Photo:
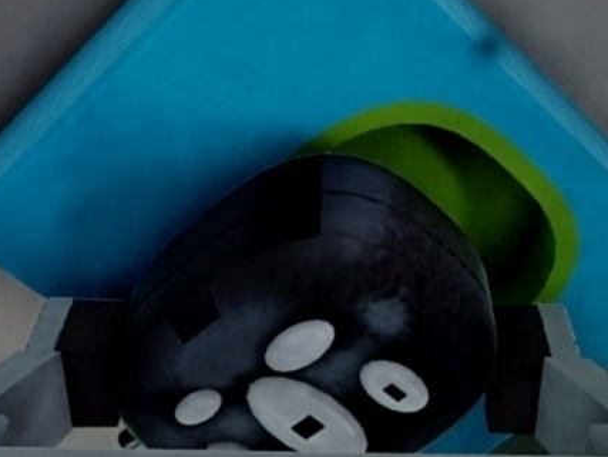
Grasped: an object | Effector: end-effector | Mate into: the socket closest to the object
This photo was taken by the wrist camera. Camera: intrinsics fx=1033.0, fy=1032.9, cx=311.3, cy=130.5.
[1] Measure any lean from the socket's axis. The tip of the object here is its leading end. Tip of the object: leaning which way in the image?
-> Right
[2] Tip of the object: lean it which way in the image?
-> Left
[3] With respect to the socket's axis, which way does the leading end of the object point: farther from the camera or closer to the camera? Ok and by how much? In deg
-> 2° closer
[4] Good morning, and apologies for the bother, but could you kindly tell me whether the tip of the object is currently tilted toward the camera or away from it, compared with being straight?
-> Toward
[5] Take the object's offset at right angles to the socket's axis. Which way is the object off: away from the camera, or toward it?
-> toward
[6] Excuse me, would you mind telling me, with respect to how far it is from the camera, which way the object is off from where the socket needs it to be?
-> Too near the camera
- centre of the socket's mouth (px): (375, 280)
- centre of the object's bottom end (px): (304, 294)
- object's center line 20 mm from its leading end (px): (301, 369)
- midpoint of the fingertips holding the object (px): (305, 325)
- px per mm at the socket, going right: 5.1
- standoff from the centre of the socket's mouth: 0.4 cm
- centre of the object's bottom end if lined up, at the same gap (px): (377, 294)
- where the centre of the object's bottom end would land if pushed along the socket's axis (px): (304, 280)
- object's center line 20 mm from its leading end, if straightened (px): (309, 365)
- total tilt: 5°
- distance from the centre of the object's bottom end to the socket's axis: 1.4 cm
